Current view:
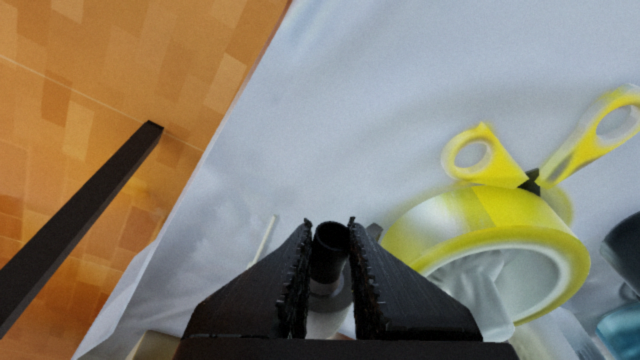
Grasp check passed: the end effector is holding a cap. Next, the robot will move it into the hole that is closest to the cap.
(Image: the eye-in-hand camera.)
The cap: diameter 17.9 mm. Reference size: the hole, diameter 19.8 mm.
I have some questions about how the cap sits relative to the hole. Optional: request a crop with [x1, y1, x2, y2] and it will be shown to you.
[270, 210, 370, 310]
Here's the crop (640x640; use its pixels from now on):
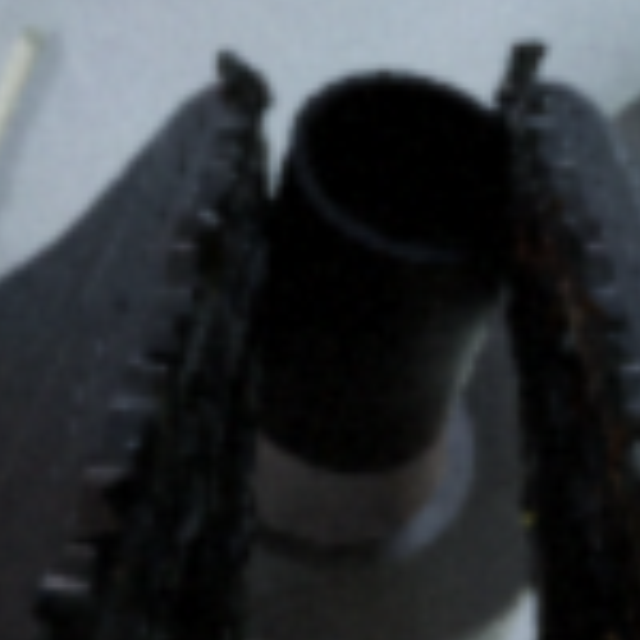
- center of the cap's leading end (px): (337, 382)
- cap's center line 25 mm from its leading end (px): (413, 162)
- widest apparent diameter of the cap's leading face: 233 px
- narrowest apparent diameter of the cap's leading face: 185 px
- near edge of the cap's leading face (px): (308, 476)
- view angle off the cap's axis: 39°
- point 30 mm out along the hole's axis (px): (407, 169)
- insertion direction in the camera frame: [-0.19, 0.78, 0.59]
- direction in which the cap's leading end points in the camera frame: [-0.21, 0.79, 0.57]
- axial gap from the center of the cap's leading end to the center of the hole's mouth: 3.4 mm
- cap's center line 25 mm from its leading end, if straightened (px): (406, 167)
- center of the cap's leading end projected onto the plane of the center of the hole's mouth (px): (329, 409)
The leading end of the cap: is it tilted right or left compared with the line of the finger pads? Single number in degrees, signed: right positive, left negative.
-13
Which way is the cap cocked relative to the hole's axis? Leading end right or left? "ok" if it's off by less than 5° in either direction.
ok
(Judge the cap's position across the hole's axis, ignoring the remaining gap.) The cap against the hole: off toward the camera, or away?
away
